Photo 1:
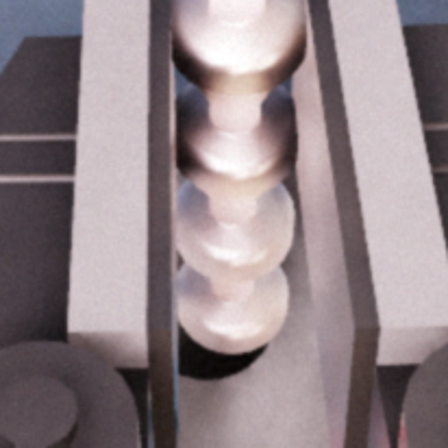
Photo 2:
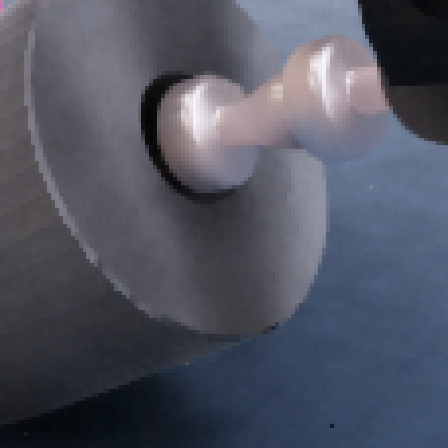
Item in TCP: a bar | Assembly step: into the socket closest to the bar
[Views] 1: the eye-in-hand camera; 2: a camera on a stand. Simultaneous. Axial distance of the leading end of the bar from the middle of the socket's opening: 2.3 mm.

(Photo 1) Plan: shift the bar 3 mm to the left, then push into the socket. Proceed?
No. Swing the bar's tail end 4° to the left and 8° nearer to the camera, pivoting on its leading end. Then make that move, and push it straight in.
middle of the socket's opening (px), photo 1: (206, 311)
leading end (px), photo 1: (231, 305)
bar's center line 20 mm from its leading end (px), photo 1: (232, 210)
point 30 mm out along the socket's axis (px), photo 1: (187, 209)
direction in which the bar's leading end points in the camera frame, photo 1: [0.08, 0.59, 0.80]
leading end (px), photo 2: (193, 137)
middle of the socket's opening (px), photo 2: (193, 138)
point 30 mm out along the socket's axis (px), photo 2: (427, 22)
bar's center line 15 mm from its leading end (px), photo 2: (310, 106)
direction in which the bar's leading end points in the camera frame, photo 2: [-0.75, 0.18, 0.64]
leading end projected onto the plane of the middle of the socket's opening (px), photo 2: (178, 145)
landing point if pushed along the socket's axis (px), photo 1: (232, 312)
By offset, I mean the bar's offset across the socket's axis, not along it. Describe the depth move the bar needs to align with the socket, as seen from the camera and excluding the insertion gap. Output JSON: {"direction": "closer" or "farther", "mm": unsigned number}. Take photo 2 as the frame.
{"direction": "farther", "mm": 3}
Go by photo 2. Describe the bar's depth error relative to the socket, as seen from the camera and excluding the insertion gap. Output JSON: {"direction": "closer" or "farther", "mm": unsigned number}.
{"direction": "closer", "mm": 3}
